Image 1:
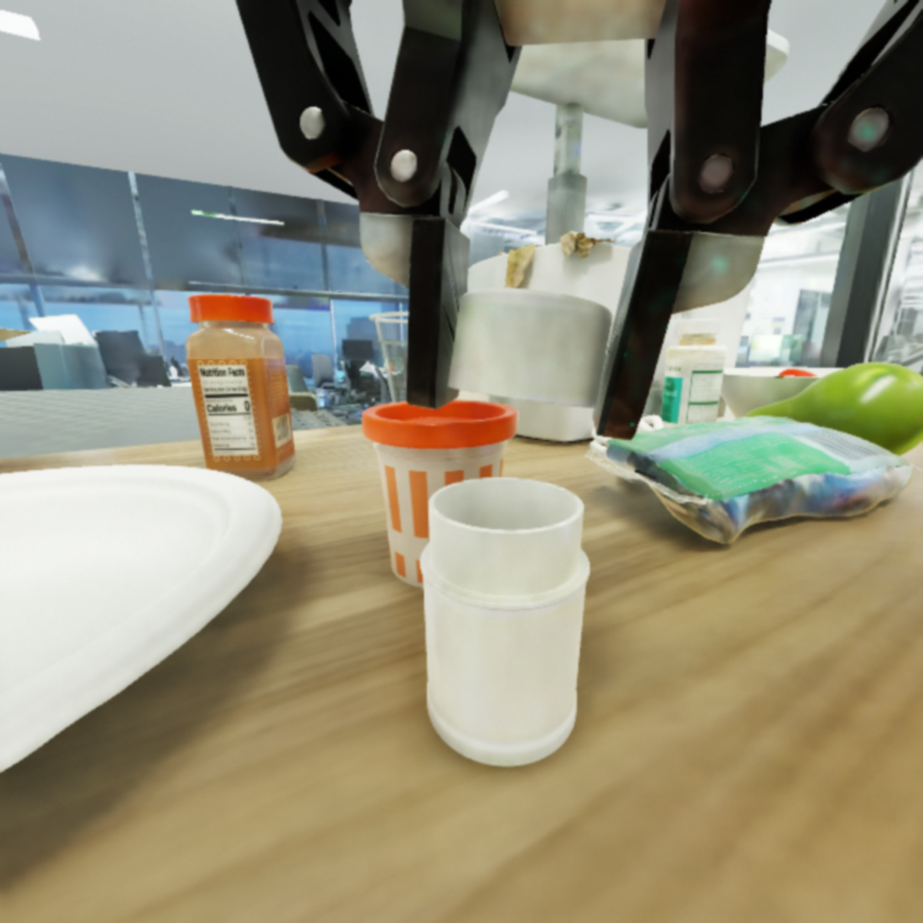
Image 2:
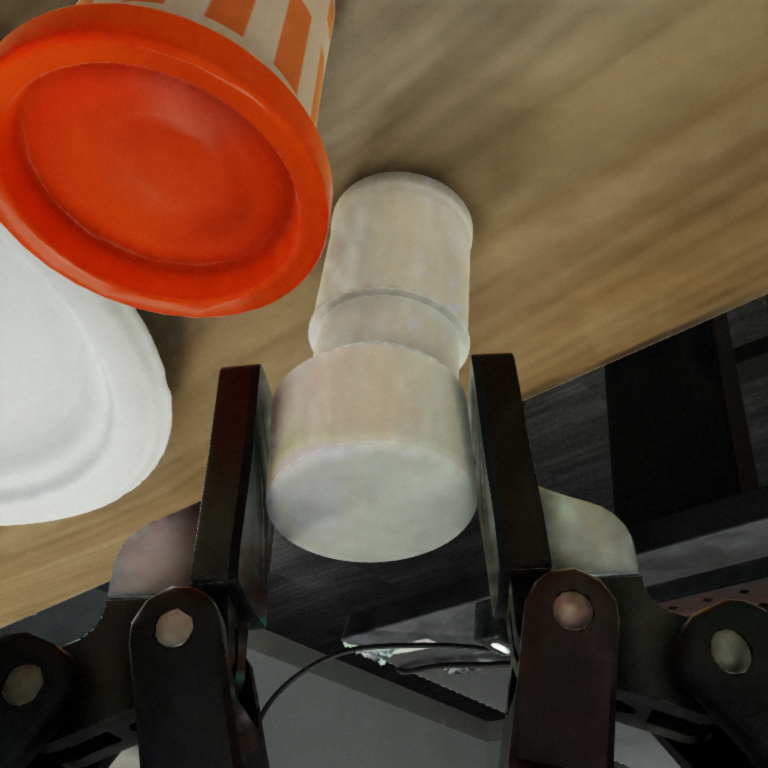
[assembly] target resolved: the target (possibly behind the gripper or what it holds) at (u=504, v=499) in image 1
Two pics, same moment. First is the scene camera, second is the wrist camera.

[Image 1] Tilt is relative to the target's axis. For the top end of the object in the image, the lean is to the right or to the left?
right
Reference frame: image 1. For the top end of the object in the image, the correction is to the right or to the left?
left
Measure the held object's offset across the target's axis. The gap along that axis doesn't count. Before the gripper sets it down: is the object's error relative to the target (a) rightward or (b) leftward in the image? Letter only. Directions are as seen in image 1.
a
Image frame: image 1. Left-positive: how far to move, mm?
2.9 mm
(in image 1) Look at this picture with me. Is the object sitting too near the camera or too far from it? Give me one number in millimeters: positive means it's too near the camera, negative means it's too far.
-17.8 mm
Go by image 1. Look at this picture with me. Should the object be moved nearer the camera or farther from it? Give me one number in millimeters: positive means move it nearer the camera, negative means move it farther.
+17.8 mm
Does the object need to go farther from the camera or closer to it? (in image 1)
Closer to the camera, by 17.8 mm.
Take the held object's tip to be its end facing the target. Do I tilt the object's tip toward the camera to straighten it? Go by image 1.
No.
